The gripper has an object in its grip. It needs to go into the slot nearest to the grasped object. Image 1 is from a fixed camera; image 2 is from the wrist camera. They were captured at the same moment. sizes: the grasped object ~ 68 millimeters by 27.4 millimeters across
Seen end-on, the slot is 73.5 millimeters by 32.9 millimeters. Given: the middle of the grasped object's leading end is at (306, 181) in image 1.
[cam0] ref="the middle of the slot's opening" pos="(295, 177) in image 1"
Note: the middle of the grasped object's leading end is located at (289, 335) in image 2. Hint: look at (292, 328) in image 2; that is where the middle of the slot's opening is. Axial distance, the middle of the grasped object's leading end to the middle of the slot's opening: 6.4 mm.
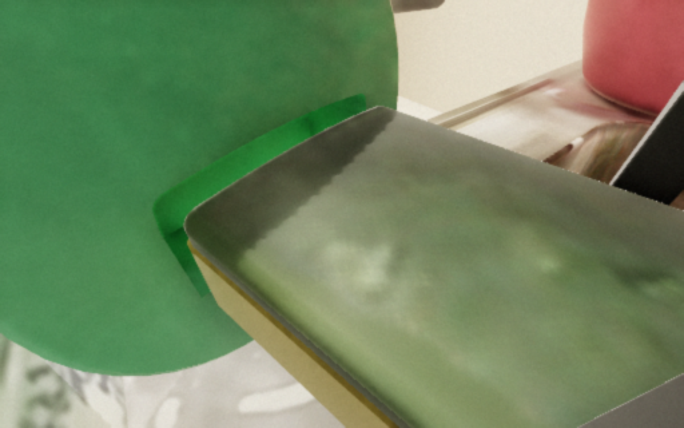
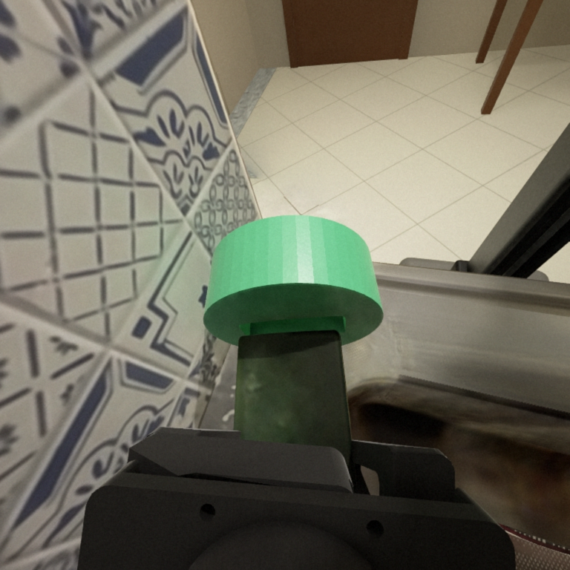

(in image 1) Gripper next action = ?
Tilt the object's back end 3° up in the image and 3° closer to the camera, pivoting on its leading end. Shift the object 3 mm farther from the camera. Then push it straight in.
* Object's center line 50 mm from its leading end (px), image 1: (493, 284)
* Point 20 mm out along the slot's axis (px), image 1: (351, 202)
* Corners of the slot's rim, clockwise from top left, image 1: (136, 195), (367, 84), (363, 169), (201, 298)
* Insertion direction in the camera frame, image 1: [-0.80, -0.39, 0.46]
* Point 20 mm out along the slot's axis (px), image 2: (293, 356)
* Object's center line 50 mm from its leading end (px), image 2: (292, 416)
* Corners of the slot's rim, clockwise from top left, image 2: (235, 323), (346, 314), (345, 332), (249, 339)
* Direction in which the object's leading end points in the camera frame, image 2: [-0.02, -0.90, 0.44]
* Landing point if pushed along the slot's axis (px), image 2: (289, 327)
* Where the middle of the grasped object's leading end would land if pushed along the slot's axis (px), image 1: (289, 173)
